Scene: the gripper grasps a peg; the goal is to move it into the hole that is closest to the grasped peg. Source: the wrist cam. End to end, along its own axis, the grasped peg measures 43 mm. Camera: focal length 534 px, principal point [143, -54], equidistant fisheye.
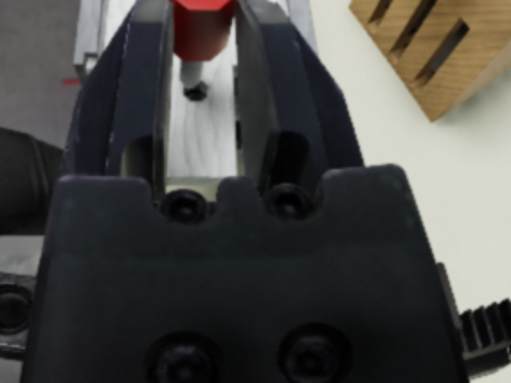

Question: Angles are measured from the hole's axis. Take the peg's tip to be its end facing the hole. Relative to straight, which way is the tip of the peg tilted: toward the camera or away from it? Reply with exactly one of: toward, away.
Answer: toward
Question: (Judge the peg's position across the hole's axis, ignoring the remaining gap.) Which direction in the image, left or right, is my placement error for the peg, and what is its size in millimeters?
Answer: Left, 2 mm
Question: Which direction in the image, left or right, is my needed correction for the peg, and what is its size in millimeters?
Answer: Right, 2 mm
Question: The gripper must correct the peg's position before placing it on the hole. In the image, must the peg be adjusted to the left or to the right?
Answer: To the right
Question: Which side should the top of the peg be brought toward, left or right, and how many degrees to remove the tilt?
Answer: Left, 2°
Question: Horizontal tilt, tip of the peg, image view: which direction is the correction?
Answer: Right
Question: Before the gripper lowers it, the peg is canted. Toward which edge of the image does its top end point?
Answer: Right
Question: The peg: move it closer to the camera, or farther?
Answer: Farther
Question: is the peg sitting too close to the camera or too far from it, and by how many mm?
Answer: too close to the camera, 2 mm
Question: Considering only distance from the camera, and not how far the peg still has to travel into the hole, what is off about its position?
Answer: It is too close to the camera
